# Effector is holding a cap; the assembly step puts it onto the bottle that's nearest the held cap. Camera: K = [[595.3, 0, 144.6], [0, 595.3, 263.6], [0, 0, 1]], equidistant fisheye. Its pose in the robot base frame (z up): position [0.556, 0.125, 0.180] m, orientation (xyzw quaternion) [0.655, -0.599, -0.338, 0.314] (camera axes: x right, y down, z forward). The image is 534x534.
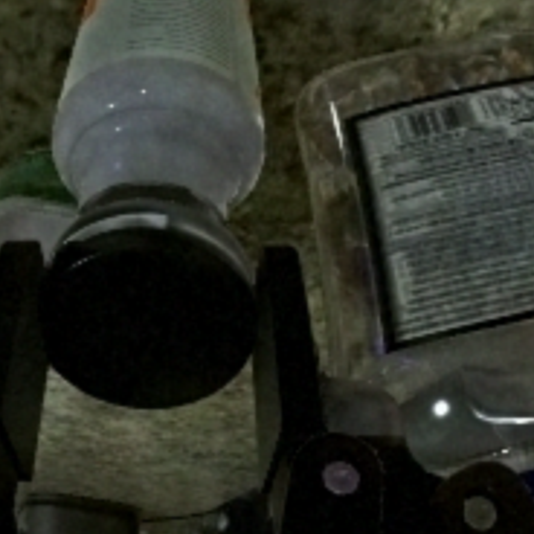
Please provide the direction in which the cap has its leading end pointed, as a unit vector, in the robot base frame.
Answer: [-0.35, -0.02, -0.94]

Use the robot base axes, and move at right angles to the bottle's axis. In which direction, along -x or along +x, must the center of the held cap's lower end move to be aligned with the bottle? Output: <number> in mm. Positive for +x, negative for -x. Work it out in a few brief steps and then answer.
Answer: Move right ≈ -0.3 mm, along [0.02, -1.00, 0.00]
Move farther from the camera ≈ 0.4 mm, along [-1.00, -0.02, 0.00]
x: -0.3 × 0.02 + 0.4 × -1.0 = -0.4 mm
Answer: -0.4

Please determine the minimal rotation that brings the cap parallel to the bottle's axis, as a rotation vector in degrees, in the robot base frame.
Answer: [1, -20, 0]

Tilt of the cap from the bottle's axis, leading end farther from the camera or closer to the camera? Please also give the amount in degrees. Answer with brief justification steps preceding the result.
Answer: If it were straight, the cap would be seen about 57° from end-on
It's seen about 37° from end-on
Its rear end leans 57 - 37 = 20° closer to the camera, so its leading end points farther from the camera
Answer: 20 deg farther

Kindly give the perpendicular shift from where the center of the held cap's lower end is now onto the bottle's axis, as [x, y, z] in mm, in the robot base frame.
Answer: [-0.4, 0.3, 0.0]

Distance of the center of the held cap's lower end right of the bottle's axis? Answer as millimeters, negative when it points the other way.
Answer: +0.3

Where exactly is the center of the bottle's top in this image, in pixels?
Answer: (151, 233)

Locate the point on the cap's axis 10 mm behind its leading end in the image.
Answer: (145, 322)

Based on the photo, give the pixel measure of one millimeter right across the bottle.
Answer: 4.8

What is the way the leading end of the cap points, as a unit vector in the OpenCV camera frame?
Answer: [0.06, -0.56, 0.82]

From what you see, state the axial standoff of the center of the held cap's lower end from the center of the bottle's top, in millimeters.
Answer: 14.0

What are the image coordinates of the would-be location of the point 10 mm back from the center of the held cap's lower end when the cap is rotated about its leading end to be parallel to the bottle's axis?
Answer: (145, 334)

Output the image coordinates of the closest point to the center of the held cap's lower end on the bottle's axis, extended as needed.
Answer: (146, 289)

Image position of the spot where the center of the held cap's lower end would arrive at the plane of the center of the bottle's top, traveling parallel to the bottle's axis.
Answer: (152, 231)
